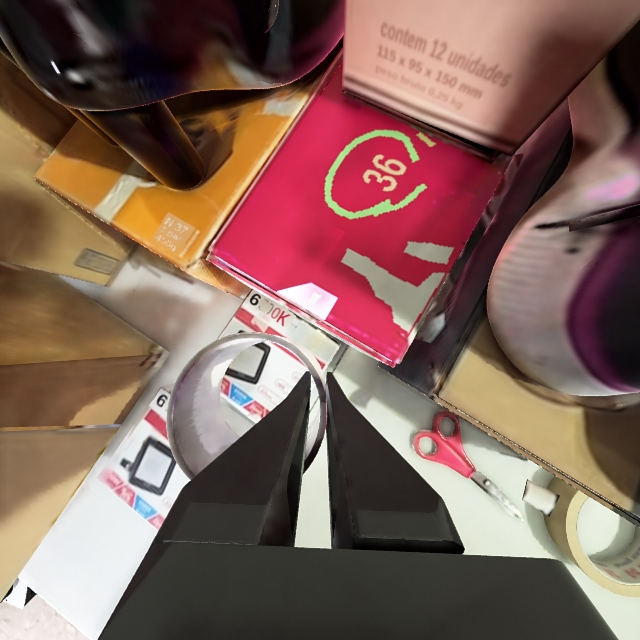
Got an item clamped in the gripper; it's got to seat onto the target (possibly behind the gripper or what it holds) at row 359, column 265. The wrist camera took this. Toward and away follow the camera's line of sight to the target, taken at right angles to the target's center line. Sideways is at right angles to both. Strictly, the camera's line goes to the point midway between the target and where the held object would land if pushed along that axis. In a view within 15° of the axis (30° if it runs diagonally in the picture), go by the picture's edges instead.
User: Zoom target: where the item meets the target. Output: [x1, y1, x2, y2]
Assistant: [100, 200, 460, 560]
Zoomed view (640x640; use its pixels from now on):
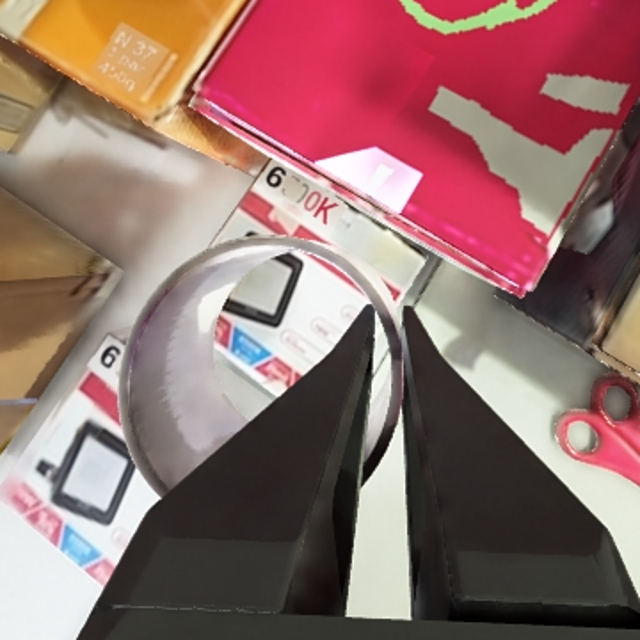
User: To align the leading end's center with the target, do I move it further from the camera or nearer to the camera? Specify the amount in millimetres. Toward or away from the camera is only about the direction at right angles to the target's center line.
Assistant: 8 mm further
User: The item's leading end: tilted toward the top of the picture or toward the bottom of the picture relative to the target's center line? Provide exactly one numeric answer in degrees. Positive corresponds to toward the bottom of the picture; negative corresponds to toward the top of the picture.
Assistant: +1
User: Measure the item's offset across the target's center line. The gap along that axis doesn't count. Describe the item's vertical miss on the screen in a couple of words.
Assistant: Too far down
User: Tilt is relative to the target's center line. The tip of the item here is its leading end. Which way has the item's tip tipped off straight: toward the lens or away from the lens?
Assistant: Away from the lens, by 2°.
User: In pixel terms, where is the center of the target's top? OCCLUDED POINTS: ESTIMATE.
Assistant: (294, 284)
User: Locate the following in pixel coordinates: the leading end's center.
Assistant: (303, 339)
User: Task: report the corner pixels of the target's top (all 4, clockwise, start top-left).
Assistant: (271, 152), (430, 255), (319, 429), (160, 312)
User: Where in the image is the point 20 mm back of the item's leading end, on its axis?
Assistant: (287, 353)
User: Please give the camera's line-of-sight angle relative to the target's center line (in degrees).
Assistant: 19
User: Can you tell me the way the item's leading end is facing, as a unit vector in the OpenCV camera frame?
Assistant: [0.01, 0.14, 0.99]
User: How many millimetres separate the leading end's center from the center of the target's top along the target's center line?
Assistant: Hard to tell from this far: about 37 to 57 mm. A closer look would help.
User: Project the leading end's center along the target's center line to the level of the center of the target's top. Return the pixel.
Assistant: (327, 318)
